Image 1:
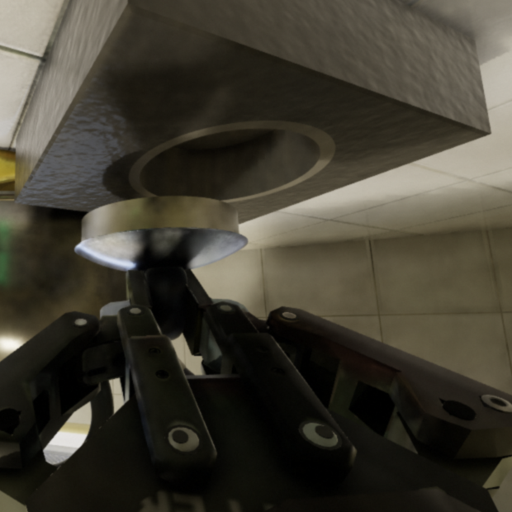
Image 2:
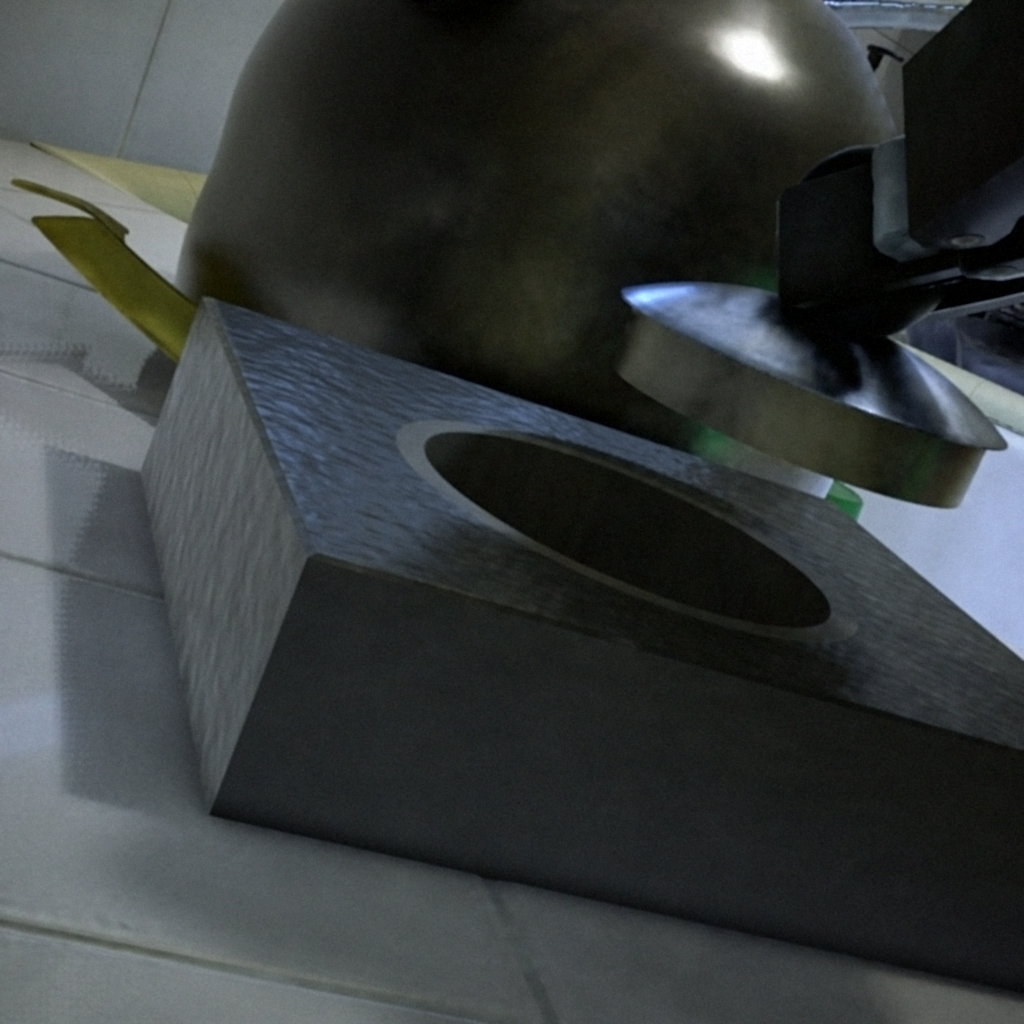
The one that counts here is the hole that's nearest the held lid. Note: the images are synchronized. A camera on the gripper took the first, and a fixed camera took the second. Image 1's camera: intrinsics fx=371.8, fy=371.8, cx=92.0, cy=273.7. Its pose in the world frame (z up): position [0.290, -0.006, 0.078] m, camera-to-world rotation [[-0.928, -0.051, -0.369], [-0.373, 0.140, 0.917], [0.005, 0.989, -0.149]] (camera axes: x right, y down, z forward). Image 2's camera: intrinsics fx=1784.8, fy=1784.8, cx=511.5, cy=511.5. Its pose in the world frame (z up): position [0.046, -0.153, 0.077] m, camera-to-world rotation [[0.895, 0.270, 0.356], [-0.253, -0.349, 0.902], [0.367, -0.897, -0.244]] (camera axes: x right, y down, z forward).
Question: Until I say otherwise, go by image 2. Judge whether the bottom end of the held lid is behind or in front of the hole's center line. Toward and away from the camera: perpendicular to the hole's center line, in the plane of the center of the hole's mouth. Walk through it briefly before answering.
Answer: Image 2: leading end at (785, 430), hole at (628, 523)
Image 1: leading end at (156, 221), hole at (223, 173)
Let g be the gap along the axis, d the offset away from image 2's camera, and s the offset to the right in image 2
s ≈ 18.9 mm
In image 2 it looks 26.9 mm out along the axis: 0.97 g + 0.23 d - 0.01 s = 26.9
In image 1 it looks -29.3 mm across the axis (right is positive): -0.94 d - 0.35 s = -29.3
Solving: g = 22.2 mm, d = 24.1 mm
=> Behind

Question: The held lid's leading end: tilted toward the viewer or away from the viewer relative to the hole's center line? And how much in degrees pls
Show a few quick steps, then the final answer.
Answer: Leading end at (785, 430)
20 mm back along its center line: (828, 328)
If it were straight, that would be at (830, 329)
The difference has a component of 0.1 px away from the viewer
At about 0.5 px/mm, that's 0.1 / 0.5 = 0.2 mm
Its tail end leans asin(0.2 / 20) = 1° that way, so its leading end points toward the viewer
=> Toward, 1°

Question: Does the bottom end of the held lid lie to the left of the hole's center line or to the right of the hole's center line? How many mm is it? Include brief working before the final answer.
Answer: Leading end at (785, 430), hole at (628, 523)
Gap along the axis ≈ 22.1 mm
Pushed straight in, it lands at (737, 538)
Its miss has a component of 105.6 px to the right
Scale that way ≈ 5.6 px/mm
Offset = 105.6 / 5.6 = 18.9 mm
=> Right, 18.9 mm

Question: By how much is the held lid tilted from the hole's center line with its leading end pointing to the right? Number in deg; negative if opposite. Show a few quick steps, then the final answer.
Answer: Leading end at (785, 430)
20 mm back along its center line: (828, 328)
If it were straight, that would be at (830, 329)
The difference has a component of 2.0 px to the left
At about 5.6 px/mm, that's 2.0 / 5.6 = 0.4 mm
Its tail end leans asin(0.4 / 20) = 1° that way, so its leading end points to the right
=> 1
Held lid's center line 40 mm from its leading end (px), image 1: (159, 310)
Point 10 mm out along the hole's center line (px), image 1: (224, 194)
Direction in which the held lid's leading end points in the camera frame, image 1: [-0.01, -0.99, 0.13]
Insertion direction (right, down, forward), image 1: [0.00, -0.99, 0.15]
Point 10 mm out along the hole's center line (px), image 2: (650, 471)
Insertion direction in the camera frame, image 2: [-0.37, 0.90, 0.24]
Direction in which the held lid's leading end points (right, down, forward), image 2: [-0.35, 0.91, 0.23]
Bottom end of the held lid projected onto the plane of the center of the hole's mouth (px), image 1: (155, 175)

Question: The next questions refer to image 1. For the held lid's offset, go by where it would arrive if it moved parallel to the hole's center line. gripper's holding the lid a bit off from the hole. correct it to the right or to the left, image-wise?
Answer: to the right

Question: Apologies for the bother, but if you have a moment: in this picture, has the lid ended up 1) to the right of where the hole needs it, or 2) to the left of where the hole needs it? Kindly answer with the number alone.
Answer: 2

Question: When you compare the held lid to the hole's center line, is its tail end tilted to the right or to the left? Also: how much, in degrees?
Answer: 0°

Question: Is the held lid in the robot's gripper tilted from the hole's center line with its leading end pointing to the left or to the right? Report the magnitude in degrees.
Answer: 0°
